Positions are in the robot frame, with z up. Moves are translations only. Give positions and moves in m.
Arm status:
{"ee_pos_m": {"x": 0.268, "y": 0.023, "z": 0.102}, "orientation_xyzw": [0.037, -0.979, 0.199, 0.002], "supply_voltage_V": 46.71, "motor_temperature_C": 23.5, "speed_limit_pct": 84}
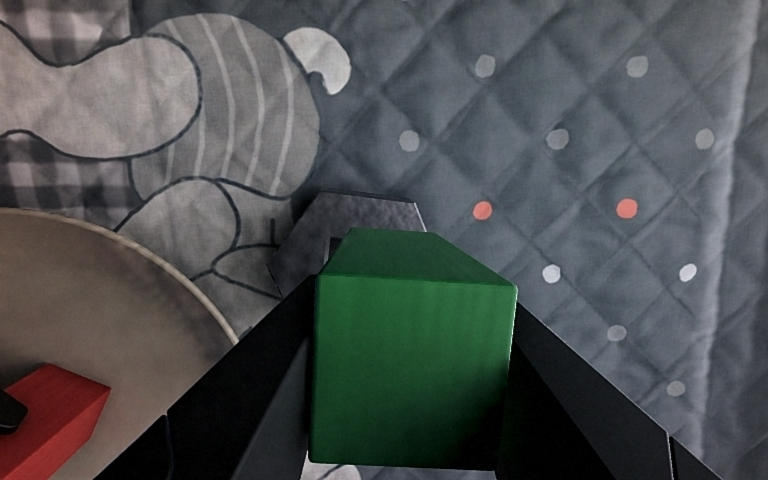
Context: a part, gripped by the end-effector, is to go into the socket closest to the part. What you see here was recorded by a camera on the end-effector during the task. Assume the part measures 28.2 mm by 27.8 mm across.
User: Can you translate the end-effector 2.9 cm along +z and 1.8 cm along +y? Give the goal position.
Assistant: {"x": 0.268, "y": 0.041, "z": 0.131}
